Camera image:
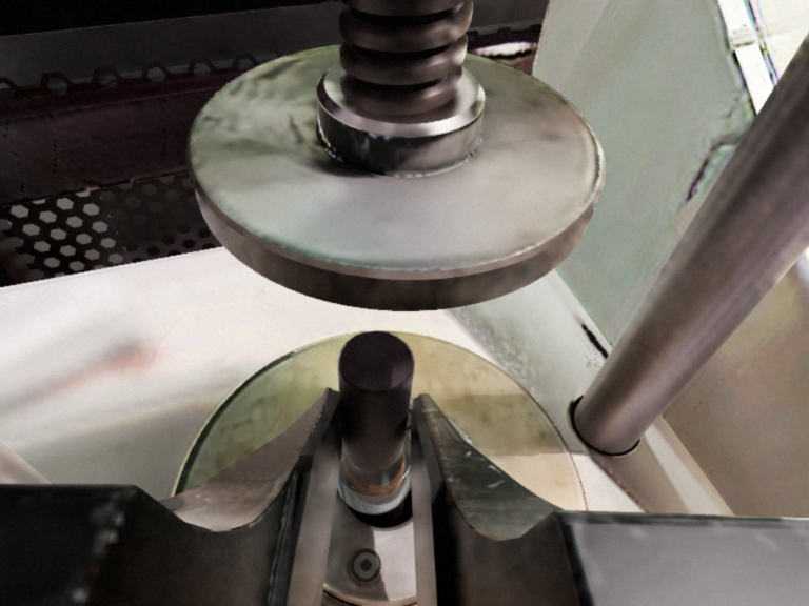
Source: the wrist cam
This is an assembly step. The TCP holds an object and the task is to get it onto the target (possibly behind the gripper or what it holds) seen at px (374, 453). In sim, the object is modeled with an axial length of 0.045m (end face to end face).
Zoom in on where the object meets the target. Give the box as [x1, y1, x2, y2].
[220, 330, 450, 560]
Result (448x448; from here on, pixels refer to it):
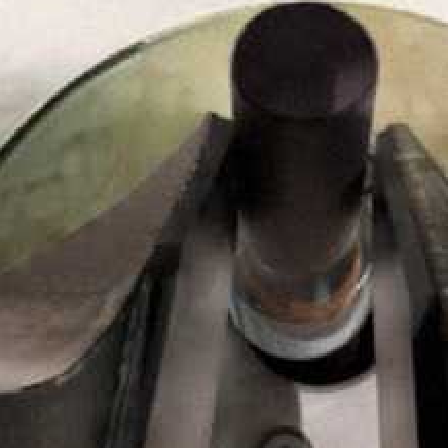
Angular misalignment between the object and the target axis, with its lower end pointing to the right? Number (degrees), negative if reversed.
0
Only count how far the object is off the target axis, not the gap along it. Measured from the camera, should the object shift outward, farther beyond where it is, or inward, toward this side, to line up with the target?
Inward
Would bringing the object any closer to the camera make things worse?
No
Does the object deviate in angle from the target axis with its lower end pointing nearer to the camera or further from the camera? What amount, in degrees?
Further, 1°
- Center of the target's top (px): (301, 240)
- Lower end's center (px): (299, 220)
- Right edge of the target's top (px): (380, 240)
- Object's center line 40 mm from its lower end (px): (304, 79)
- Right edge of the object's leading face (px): (359, 220)
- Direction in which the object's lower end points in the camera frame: [-0.06, 0.63, 0.77]
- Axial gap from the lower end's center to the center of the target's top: 2.3 mm
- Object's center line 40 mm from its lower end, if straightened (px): (302, 73)
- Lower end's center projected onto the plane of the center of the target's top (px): (299, 226)
